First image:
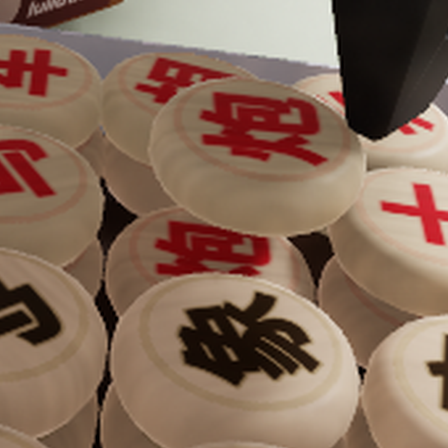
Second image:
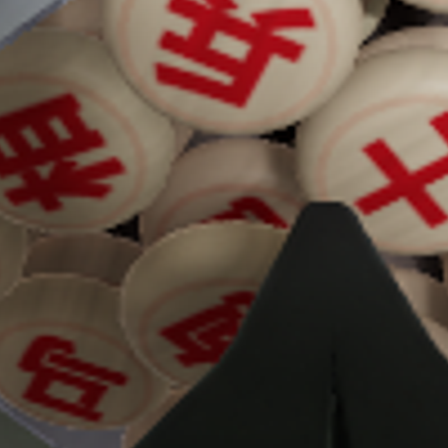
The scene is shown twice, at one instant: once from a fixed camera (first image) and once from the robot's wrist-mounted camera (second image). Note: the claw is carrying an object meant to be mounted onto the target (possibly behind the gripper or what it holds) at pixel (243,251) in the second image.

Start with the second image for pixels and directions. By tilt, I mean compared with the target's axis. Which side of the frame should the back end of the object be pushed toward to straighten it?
Left
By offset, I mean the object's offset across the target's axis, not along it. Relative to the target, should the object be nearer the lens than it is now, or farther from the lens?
Farther
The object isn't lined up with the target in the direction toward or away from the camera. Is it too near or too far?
Too near
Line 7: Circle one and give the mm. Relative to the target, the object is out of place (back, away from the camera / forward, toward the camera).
Forward, toward the camera, 3.9 mm
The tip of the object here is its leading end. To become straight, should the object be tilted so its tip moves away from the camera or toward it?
It should be tilted so its tip moves away from the camera.
